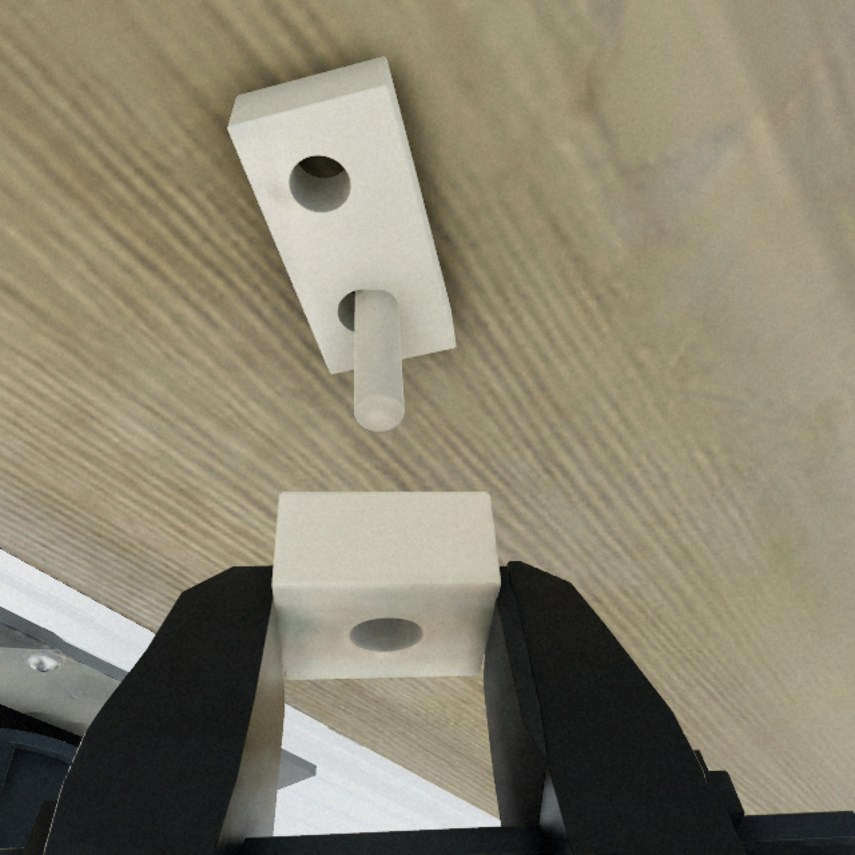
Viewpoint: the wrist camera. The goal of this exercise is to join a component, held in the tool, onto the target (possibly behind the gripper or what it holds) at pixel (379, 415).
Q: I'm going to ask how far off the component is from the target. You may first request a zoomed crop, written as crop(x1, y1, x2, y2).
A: crop(80, 270, 520, 710)
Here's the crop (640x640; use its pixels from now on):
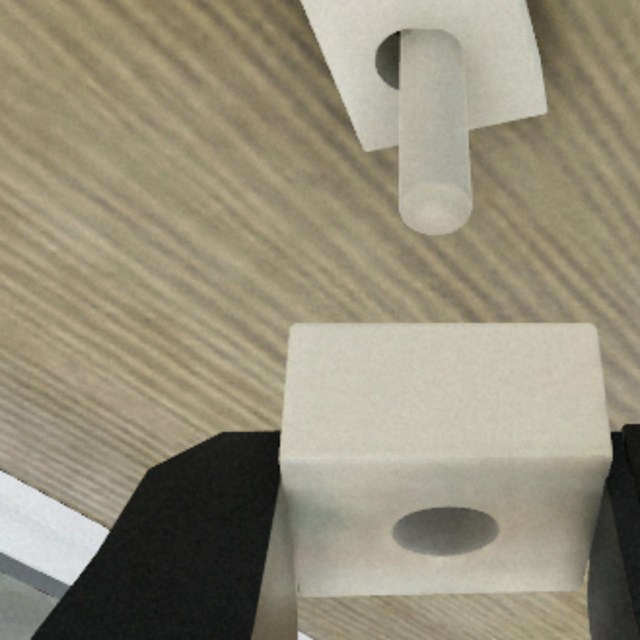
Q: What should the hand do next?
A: Swing the component's back end 6 degrees towards the camera, pivoting on its leading end. Shift the component 1 mm away from the camera. Then push it straight on.
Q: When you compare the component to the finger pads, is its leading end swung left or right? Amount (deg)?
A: 0 degrees
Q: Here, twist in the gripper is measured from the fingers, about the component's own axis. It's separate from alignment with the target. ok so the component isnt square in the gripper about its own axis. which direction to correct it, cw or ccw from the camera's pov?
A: ccw
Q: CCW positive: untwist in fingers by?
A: +2°
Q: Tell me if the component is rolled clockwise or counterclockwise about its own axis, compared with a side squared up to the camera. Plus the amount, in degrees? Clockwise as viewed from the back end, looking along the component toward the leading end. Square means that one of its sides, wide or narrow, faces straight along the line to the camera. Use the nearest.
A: Clockwise, 2 degrees
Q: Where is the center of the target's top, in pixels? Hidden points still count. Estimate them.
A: x=436, y=211
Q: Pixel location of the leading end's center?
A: x=441, y=400
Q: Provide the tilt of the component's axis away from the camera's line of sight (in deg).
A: 58 degrees
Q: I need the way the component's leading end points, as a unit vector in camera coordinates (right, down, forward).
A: [-0.05, -0.76, 0.65]
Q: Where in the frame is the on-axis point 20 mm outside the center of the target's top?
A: x=439, y=332
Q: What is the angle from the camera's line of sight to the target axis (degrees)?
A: 42 degrees
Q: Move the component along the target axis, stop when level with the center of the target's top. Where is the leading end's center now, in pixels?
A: x=436, y=207
